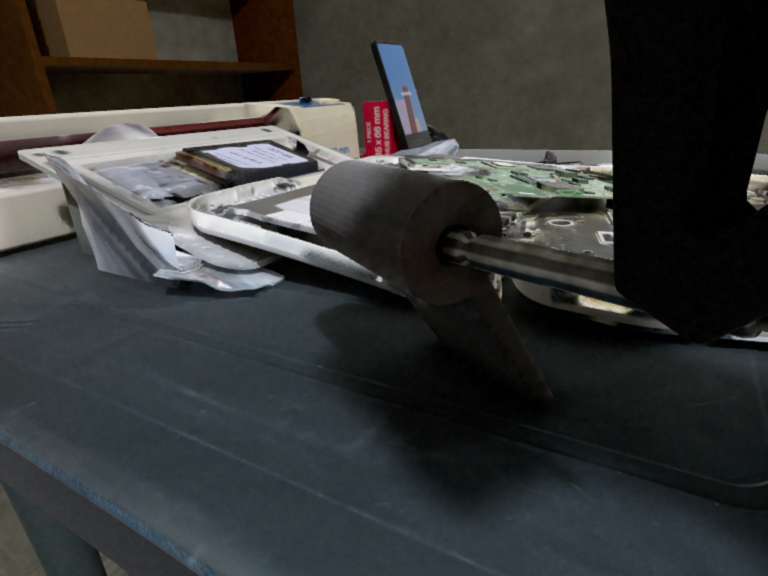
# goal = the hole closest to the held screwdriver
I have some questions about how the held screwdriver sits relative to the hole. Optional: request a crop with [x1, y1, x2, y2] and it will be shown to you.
[420, 150, 570, 300]
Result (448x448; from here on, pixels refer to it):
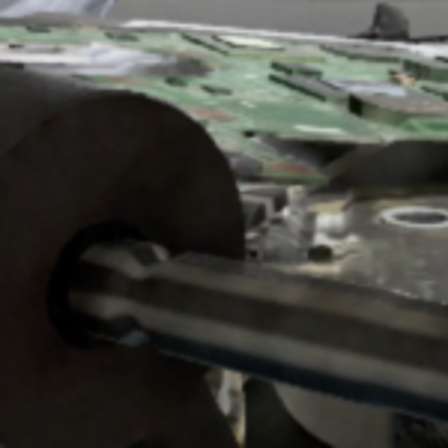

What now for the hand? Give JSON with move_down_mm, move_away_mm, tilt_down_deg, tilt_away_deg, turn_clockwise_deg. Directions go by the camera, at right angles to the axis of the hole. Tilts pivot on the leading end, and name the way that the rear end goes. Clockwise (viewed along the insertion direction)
{"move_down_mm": -0.1, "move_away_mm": 0.7, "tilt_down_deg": 6, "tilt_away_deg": -2, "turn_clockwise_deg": 0}

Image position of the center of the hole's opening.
(102, 285)

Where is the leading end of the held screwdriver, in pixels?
(99, 285)

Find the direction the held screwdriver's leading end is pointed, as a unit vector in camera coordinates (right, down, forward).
[-0.55, -0.22, 0.81]

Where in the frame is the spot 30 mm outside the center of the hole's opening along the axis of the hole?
(400, 399)

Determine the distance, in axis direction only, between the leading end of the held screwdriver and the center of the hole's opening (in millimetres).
0.4

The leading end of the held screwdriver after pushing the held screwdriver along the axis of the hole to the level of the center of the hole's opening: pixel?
(95, 284)

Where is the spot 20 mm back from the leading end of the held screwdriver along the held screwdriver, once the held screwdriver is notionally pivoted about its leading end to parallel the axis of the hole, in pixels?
(281, 355)
